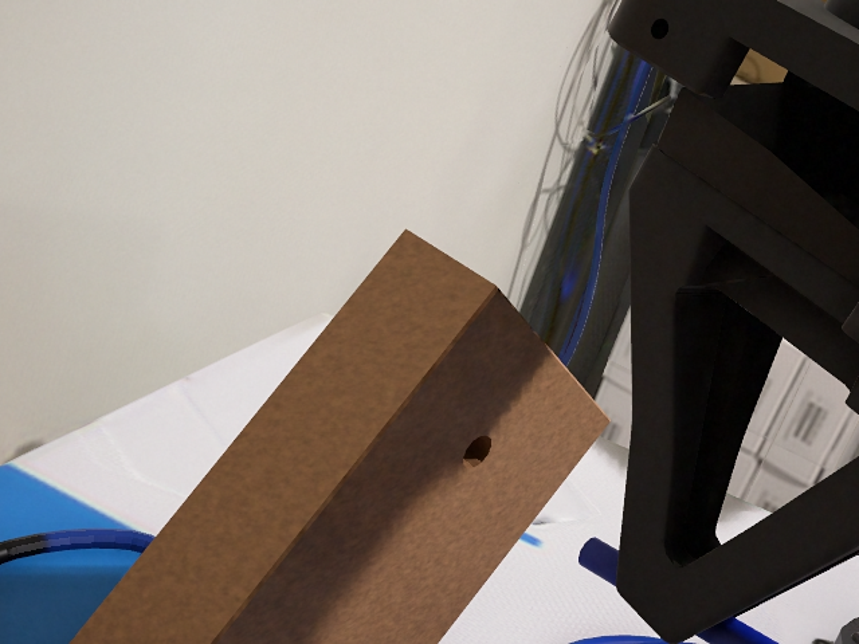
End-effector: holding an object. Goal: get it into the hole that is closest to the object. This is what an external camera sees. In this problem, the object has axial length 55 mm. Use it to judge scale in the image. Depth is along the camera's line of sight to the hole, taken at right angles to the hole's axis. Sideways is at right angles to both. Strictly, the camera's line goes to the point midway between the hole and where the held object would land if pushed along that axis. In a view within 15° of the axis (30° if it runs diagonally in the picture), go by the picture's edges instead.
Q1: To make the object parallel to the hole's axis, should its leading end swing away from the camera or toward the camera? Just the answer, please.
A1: toward
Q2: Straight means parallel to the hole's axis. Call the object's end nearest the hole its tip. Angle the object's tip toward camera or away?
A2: toward
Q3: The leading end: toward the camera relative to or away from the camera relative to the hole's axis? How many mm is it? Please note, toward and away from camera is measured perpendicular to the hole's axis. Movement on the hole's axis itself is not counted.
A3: toward, 1 mm
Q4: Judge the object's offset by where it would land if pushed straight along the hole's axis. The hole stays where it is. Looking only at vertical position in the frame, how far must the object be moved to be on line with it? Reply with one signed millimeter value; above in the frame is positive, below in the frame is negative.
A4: +2 mm
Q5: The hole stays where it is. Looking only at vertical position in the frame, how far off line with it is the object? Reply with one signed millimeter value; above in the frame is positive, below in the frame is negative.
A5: -2 mm
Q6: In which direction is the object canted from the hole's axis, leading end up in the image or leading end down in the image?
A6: down
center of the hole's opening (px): (477, 451)
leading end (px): (588, 551)
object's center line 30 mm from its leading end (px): (725, 632)
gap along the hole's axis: 33 mm
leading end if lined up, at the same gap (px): (596, 544)
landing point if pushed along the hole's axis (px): (470, 458)
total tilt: 8.0°
